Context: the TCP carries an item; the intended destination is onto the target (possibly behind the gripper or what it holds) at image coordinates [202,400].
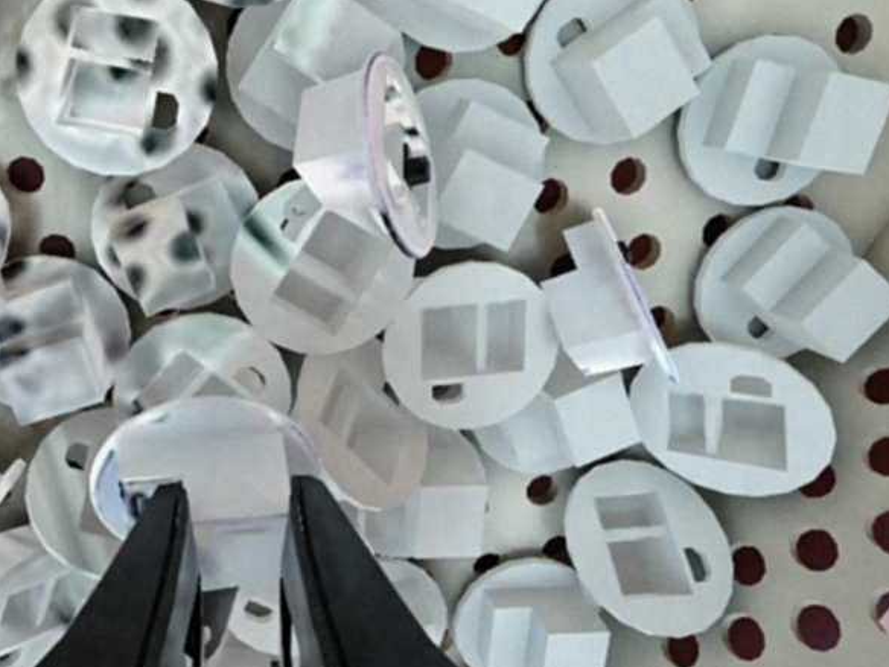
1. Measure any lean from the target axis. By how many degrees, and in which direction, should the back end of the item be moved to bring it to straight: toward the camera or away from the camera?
15°, toward the camera
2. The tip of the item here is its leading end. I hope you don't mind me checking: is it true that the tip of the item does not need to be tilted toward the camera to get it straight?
Yes
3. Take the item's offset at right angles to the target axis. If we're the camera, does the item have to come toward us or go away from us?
away from us
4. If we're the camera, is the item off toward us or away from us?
toward us
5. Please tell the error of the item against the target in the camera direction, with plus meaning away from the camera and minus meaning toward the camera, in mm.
-2.1 mm
